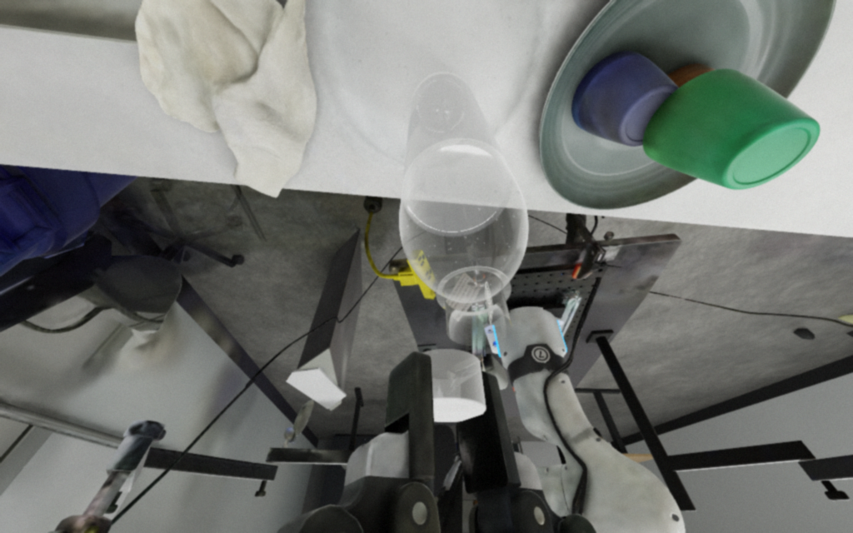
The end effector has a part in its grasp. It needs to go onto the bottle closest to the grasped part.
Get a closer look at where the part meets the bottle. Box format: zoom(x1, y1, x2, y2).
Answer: zoom(320, 230, 560, 470)
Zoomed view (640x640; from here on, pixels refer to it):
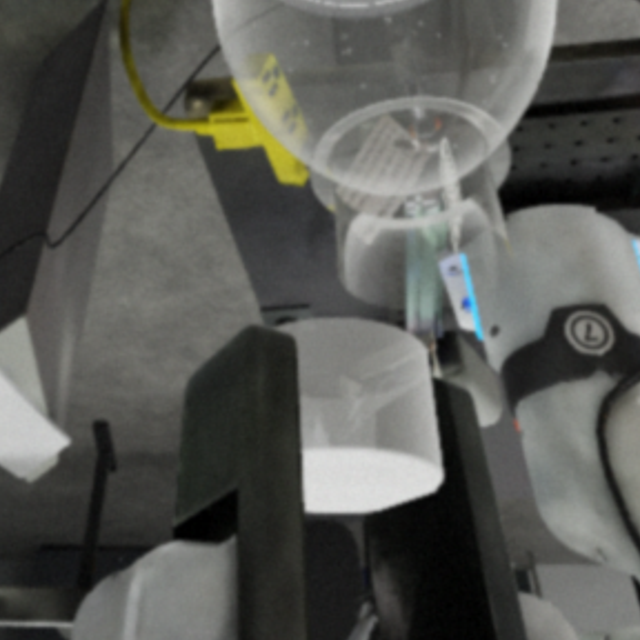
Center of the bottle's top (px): (409, 174)
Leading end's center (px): (333, 362)
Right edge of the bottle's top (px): (511, 164)
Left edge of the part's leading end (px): (241, 366)
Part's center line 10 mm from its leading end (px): (335, 427)
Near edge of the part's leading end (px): (323, 317)
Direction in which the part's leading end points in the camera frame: [0.02, -0.72, 0.70]

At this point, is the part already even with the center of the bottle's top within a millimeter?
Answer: No
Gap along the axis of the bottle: 24 mm
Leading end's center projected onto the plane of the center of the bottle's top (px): (325, 230)
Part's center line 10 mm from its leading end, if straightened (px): (337, 428)

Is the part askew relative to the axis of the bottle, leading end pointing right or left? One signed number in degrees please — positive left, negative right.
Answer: -1.6

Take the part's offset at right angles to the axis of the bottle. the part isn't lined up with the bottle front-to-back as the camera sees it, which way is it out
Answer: back, away from the camera

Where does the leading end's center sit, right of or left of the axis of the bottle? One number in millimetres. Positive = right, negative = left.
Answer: -16

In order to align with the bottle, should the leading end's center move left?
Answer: No
